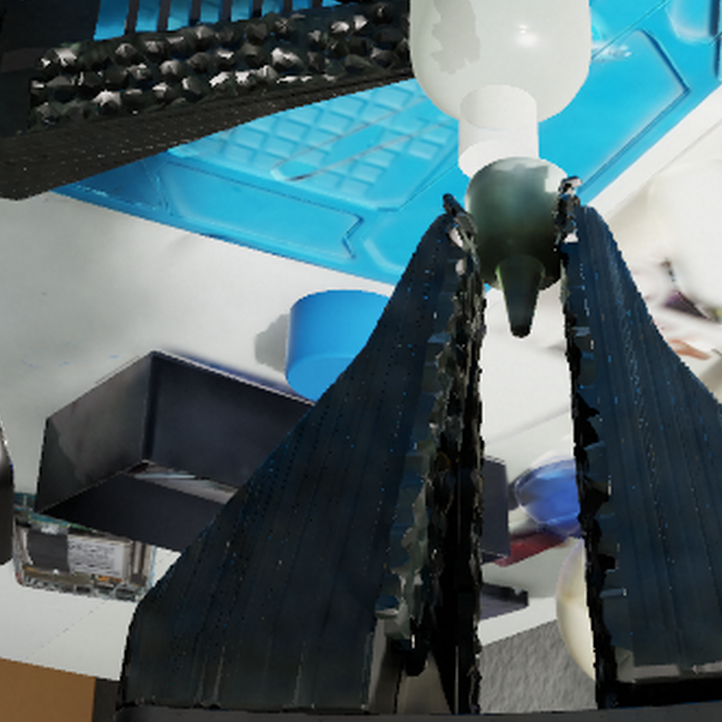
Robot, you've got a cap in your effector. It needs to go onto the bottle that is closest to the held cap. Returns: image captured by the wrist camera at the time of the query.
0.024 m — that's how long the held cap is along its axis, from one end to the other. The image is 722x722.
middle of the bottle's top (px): [498, 162]
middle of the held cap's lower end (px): [520, 197]
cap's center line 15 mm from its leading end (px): [521, 278]
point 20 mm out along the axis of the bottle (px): [501, 291]
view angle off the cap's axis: 43°
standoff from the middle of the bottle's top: 5 mm
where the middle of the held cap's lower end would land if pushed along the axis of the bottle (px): [519, 164]
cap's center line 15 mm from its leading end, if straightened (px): [523, 295]
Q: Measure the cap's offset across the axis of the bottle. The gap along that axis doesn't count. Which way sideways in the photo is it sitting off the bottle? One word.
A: right
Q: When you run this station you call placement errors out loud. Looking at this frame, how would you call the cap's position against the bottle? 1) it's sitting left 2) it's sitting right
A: 2
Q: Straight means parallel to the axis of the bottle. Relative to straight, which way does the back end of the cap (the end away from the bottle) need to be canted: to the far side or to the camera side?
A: Far side
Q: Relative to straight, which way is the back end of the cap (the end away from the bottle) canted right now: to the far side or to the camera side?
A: Camera side
